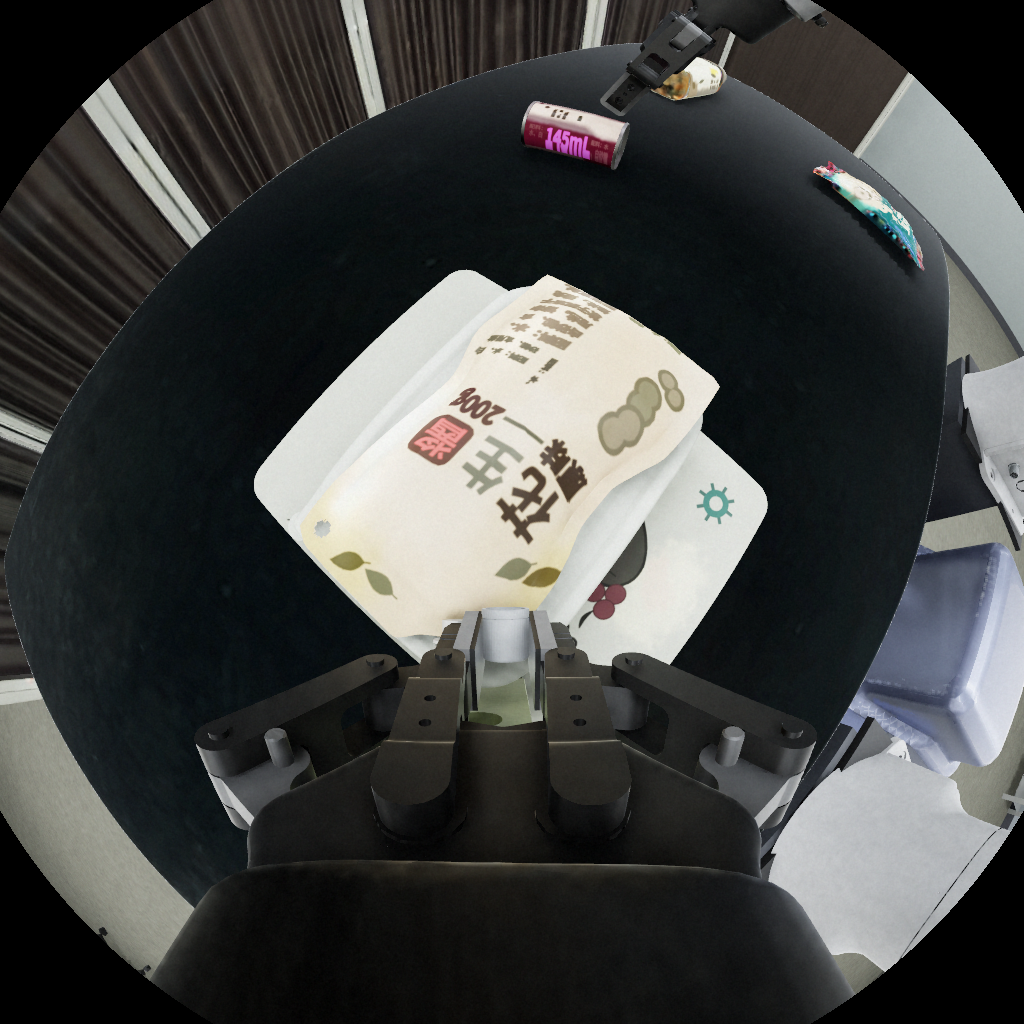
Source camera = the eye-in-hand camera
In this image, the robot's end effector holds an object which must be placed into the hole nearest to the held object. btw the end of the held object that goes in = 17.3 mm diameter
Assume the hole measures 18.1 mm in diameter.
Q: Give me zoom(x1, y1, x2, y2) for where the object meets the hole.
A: zoom(410, 550, 620, 760)
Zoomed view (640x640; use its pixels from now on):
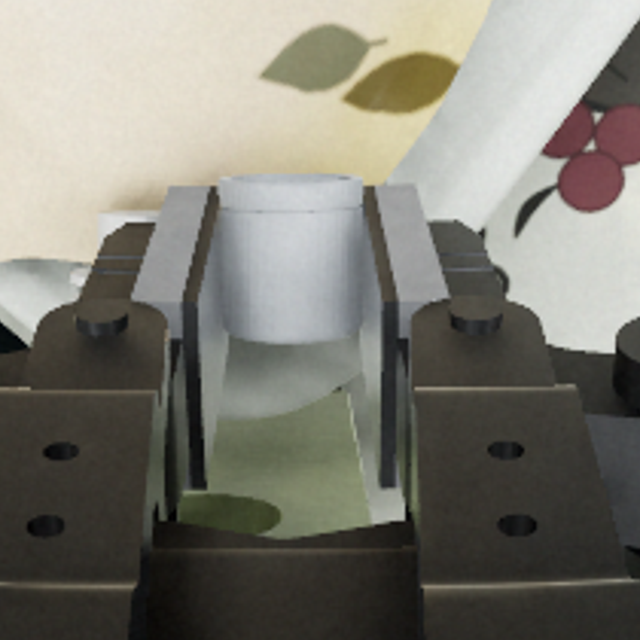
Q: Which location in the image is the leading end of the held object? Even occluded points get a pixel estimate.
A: (292, 331)
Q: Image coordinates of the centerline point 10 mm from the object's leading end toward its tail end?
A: (291, 251)
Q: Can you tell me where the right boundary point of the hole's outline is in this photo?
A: (282, 515)
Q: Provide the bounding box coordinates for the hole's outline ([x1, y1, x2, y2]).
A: [131, 494, 282, 541]
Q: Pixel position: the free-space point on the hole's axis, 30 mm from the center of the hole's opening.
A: (202, 277)
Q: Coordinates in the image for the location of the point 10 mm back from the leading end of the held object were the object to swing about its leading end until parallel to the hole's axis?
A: (291, 251)
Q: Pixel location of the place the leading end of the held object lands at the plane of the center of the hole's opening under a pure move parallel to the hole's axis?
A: (295, 507)
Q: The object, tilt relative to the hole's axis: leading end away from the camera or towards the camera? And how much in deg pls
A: 0.6° away
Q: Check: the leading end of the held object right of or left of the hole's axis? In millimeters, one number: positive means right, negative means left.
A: 10.7
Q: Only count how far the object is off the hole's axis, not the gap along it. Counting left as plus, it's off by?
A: -10.7 mm
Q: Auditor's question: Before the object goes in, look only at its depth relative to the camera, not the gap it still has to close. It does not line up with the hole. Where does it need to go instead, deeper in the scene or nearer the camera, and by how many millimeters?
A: Nearer the camera, 3.3 mm
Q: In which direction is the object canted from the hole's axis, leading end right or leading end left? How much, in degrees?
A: 0.0°
